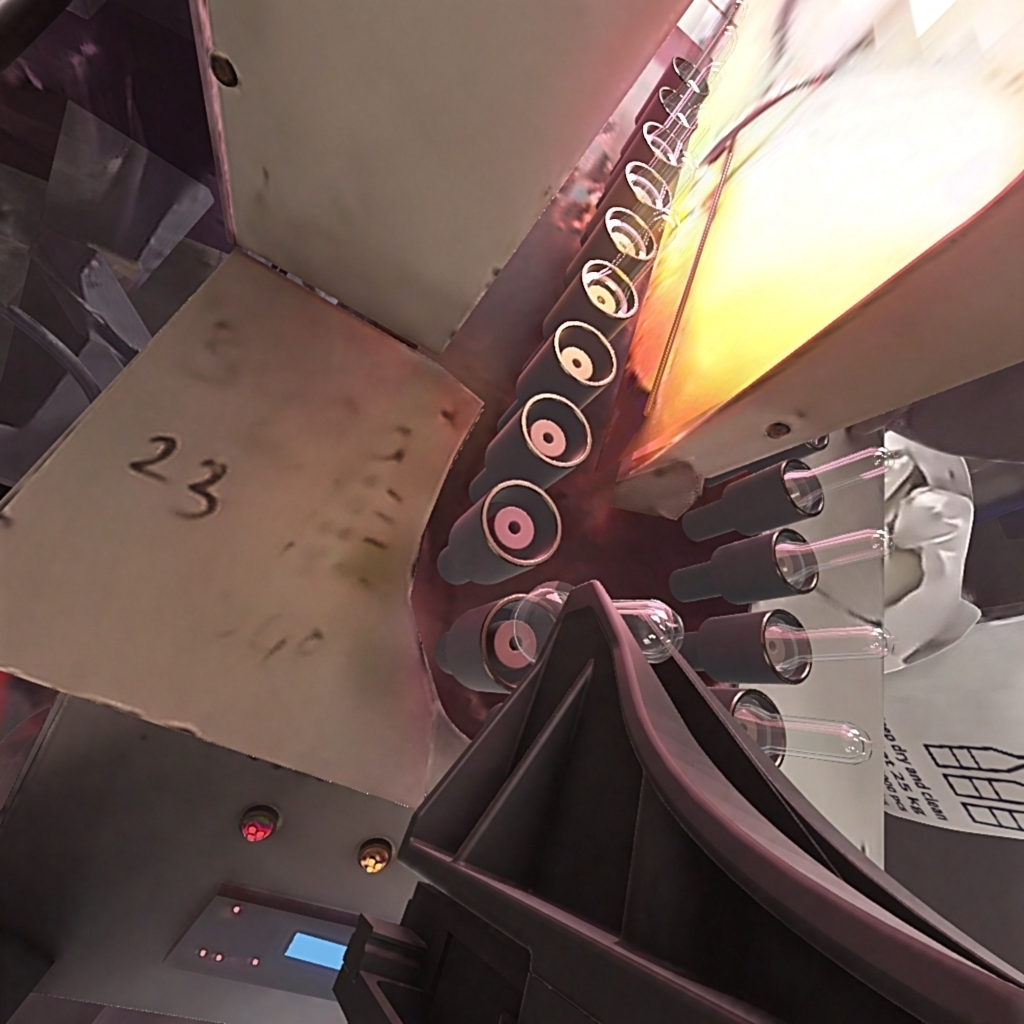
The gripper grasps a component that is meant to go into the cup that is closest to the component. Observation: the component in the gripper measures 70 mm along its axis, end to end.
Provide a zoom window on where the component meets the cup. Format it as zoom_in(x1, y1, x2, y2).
zoom_in(400, 480, 710, 790)
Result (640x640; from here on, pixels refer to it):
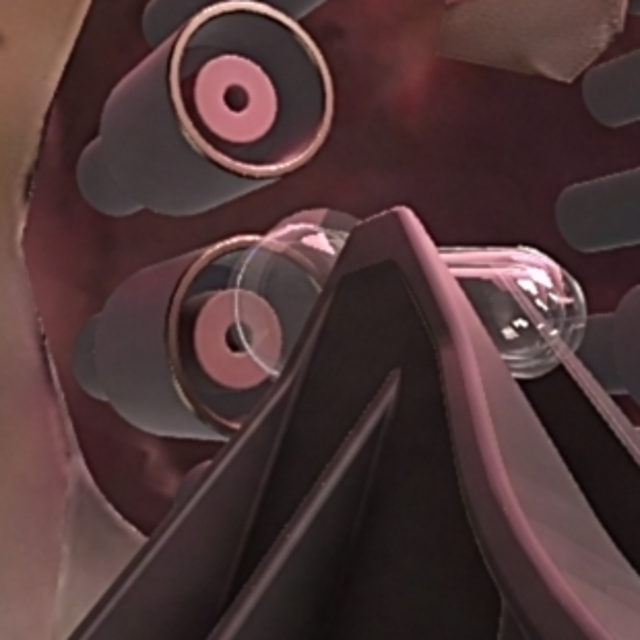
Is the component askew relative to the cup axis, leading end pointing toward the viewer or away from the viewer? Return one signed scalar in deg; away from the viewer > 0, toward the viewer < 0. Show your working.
Leading end at [288, 302]
50 mm back along its center line: [464, 309]
If it were straight, that would be at [464, 269]
The difference has a component of 6.5 px toward the viewer
At about 5.88 px/mm, that's 6.5 / 5.88 = 1.1 mm
Its back end leans asin(1.1 / 50) = 1° that way, so its leading end points away from the viewer
Answer: 1
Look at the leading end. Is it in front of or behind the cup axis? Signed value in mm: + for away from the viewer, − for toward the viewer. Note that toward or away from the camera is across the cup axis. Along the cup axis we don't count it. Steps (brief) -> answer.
Leading end at [288, 302], cup at [259, 335]
Gap along the axis ≈ 16.6 mm
Pushed straight in, it lands at [248, 309]
Its miss has a component of 6.4 px toward the viewer
Scale that way ≈ 4.58 px/mm
Offset = 6.4 / 4.58 = 1.4 mm
Answer: -1.4
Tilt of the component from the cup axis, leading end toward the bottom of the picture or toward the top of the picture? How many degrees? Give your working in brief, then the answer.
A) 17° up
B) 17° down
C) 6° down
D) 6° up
Leading end at [288, 302]
50 mm back along its center line: [464, 309]
If it were straight, that would be at [464, 269]
The difference has a component of 39.6 px toward the bottom of the picture
At about 7.69 px/mm, that's 39.6 / 7.69 = 5.1 mm
Its back end leans asin(5.1 / 50) = 6° that way, so its leading end points toward the top of the picture
Answer: D
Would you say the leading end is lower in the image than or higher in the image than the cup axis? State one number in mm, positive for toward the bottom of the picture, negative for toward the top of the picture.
-5.2
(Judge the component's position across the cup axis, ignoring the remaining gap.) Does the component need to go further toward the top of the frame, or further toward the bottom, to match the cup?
Further toward the bottom
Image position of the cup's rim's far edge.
[332, 323]
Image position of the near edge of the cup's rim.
[178, 349]
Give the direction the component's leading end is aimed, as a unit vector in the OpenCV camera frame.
[-0.42, 0.20, 0.89]
